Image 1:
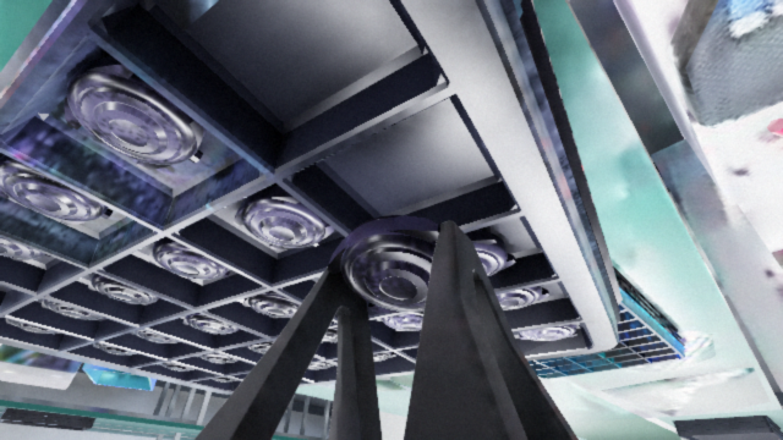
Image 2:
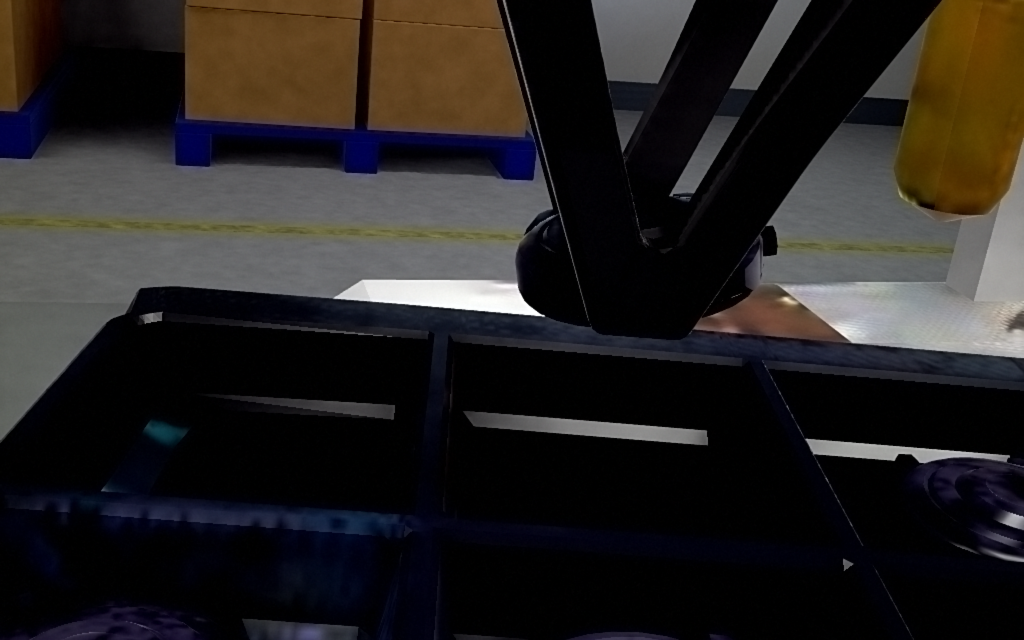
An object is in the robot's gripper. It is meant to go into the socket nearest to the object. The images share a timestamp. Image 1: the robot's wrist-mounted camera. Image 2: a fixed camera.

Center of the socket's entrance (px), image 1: (405, 196)
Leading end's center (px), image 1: (403, 257)
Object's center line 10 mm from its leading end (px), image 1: (399, 281)
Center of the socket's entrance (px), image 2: (617, 424)
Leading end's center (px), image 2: (639, 284)
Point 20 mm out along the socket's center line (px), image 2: (633, 318)
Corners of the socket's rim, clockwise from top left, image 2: (450, 333), (746, 359), (843, 547), (436, 515)
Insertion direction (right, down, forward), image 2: [-0.10, 0.92, 0.37]
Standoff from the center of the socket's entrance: 0.0261 m
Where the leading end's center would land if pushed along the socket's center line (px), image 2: (618, 425)
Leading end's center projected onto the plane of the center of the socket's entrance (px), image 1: (405, 196)
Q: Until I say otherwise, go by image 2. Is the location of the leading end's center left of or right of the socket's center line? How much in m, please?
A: Right, 0.0002 m
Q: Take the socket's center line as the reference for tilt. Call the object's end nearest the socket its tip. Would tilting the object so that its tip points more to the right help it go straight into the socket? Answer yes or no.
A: no
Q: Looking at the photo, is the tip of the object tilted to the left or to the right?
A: To the right.
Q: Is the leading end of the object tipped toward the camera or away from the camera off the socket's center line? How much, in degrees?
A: Away, 2 degrees
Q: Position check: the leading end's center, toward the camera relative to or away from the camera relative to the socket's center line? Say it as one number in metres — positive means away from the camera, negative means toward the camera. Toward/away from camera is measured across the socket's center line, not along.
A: -0.0002
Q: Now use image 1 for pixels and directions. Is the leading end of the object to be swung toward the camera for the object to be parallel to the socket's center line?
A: Yes
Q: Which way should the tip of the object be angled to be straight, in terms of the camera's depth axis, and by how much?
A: Toward the camera, 10°
